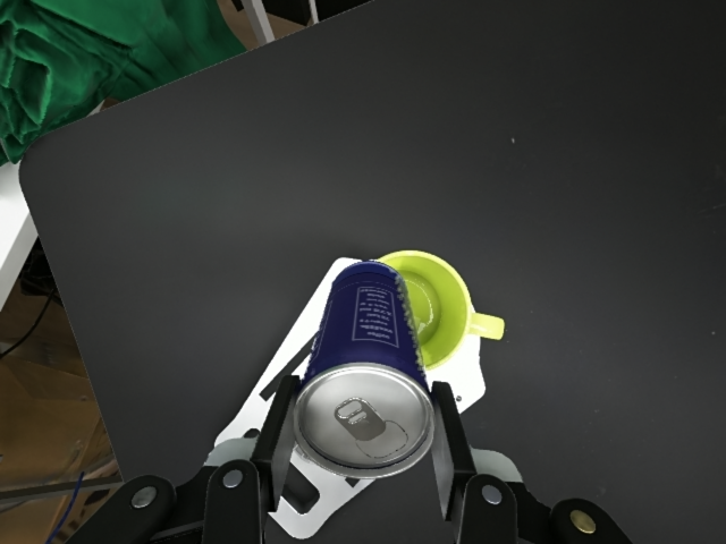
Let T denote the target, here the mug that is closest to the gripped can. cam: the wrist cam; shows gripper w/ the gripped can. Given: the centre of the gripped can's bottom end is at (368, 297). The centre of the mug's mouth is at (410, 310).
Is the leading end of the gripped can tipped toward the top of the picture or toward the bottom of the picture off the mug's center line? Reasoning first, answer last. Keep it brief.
Leading end at (368, 297)
50 mm back along its center line: (367, 339)
If it were straight, that would be at (368, 293)
The difference has a component of 46.2 px toward the bottom of the picture
At about 2.03 px/mm, that's 46.2 / 2.03 = 22.8 mm
Its back end leans asin(22.8 / 50) = 27° that way, so its leading end points toward the top of the picture
Answer: Up

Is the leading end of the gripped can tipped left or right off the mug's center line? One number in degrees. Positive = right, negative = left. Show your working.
Leading end at (368, 297)
50 mm back along its center line: (367, 339)
If it were straight, that would be at (368, 293)
The difference has a component of 1.8 px left
At about 2.01 px/mm, that's 1.8 / 2.01 = 0.9 mm
Its back end leans asin(0.9 / 50) = 1° that way, so its leading end points right
Answer: 1

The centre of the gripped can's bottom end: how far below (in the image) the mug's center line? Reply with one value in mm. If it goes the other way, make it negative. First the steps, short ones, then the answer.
Leading end at (368, 297), mug at (410, 310)
Gap along the axis ≈ 21.0 mm
Pushed straight in, it lands at (368, 298)
Its miss has a component of 12.6 px toward the top of the picture
Scale that way ≈ 1.44 px/mm
Offset = 12.6 / 1.44 = 8.8 mm
Answer: -8.8

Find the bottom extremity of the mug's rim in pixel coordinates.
(411, 369)

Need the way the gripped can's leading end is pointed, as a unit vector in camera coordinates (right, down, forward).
[0.03, -0.36, 0.93]

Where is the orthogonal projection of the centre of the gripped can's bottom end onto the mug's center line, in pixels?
(414, 311)

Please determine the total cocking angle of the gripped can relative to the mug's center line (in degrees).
27°

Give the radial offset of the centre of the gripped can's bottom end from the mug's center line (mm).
30.3 mm
